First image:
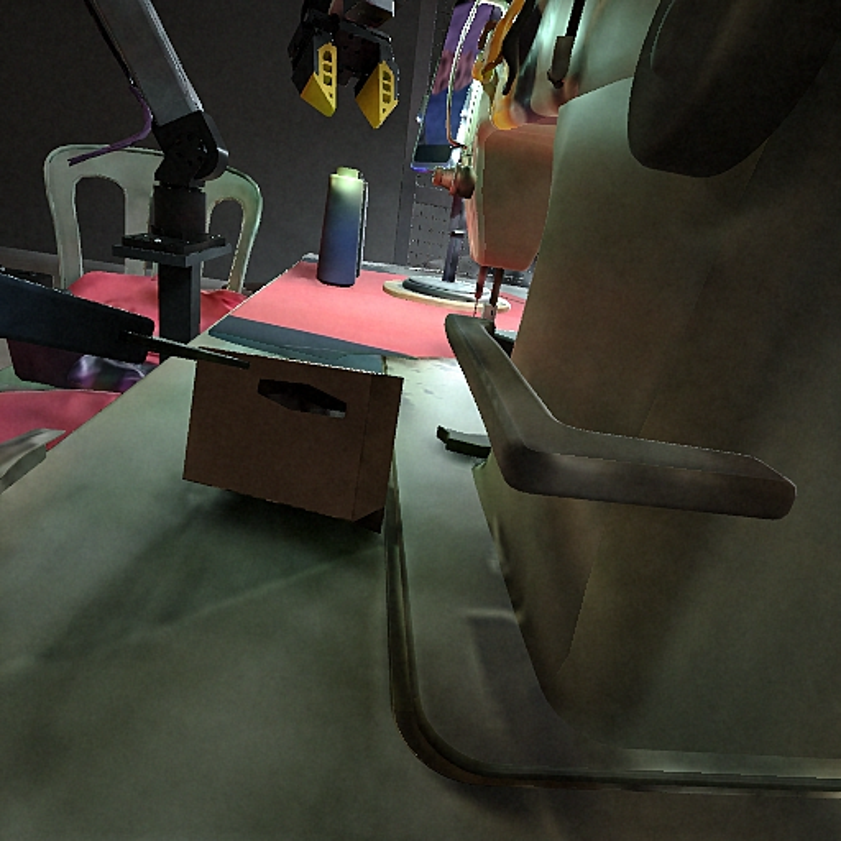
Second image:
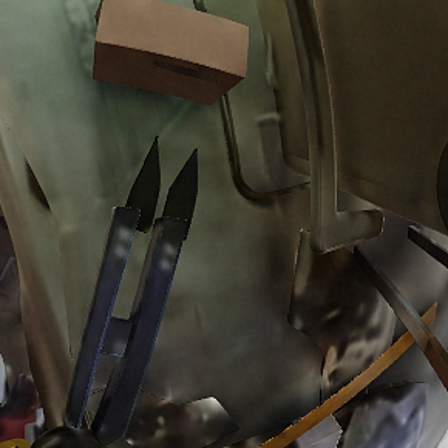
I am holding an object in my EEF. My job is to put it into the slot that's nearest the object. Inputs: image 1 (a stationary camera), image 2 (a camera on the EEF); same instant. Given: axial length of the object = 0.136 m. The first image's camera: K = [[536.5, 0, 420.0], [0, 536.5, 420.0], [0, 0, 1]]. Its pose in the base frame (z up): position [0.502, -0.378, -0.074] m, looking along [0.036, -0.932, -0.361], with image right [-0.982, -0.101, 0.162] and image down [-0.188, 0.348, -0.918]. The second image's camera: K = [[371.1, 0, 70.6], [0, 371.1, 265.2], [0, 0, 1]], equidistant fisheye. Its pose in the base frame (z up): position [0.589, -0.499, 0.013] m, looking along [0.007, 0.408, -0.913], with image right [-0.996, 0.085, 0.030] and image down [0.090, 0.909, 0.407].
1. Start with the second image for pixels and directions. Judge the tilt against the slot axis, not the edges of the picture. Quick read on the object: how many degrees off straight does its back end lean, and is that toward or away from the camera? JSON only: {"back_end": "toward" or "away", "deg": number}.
{"back_end": "toward", "deg": 6}
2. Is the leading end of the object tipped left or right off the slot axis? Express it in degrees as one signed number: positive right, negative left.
3
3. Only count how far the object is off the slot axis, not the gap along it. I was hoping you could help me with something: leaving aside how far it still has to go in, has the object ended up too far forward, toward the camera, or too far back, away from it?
forward
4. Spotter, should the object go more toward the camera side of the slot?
No
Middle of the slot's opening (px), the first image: (300, 397)
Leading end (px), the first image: (223, 361)
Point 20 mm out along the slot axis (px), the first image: (256, 396)
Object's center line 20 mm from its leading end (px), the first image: (145, 342)
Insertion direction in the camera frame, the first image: [0.31, -0.03, 0.95]
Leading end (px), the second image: (177, 141)
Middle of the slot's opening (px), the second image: (187, 71)
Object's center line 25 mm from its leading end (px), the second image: (160, 210)
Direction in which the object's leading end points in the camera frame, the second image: [0.26, -0.97, -0.05]
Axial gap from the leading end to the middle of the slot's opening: 30.4 mm
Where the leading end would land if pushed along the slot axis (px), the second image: (187, 63)
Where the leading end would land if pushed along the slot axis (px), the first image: (297, 370)
